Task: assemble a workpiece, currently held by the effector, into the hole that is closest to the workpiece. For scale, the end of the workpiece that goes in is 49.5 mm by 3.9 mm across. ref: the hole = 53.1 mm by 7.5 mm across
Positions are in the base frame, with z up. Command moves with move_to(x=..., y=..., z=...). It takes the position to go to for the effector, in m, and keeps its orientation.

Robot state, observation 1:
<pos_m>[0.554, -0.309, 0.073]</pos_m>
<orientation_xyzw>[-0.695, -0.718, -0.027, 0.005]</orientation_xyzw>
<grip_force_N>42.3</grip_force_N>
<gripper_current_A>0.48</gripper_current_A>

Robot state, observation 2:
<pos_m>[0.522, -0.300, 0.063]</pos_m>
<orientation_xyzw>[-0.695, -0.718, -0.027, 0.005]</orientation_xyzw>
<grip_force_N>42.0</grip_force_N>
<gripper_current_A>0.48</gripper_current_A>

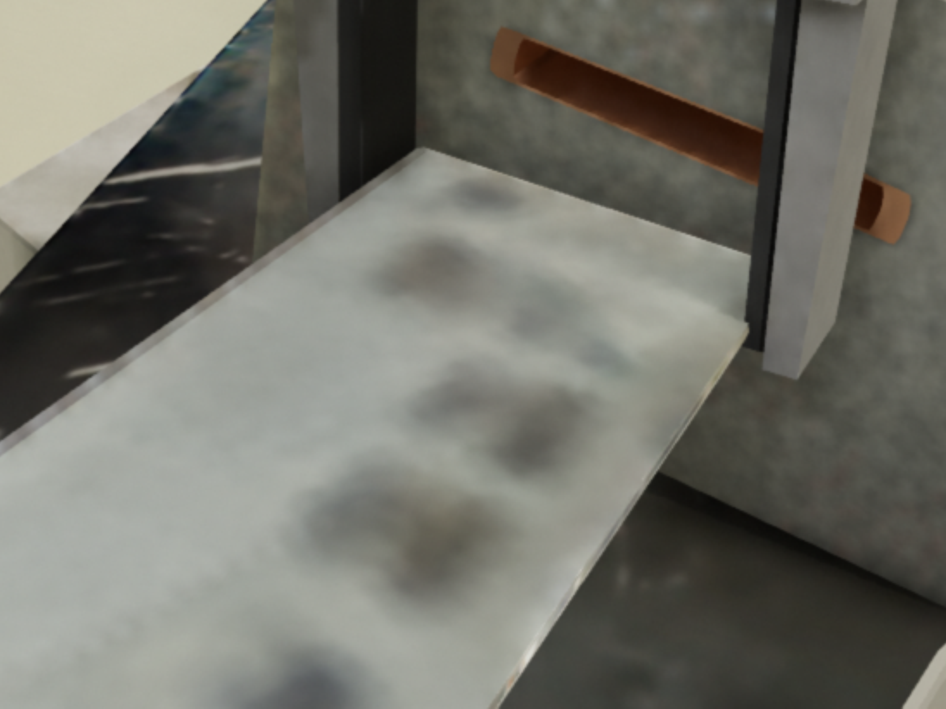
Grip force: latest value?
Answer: 42.0 N
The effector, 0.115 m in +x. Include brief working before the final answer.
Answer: Now at [0.522, -0.300, 0.063]
Move by [0.115, 0.000, 0.000]
x: 0.522 + 0.115 = 0.637
y: -0.300 + 0.000 = -0.300
z: 0.063 + 0.000 = 0.063
Answer: move_to(x=0.637, y=-0.300, z=0.063)
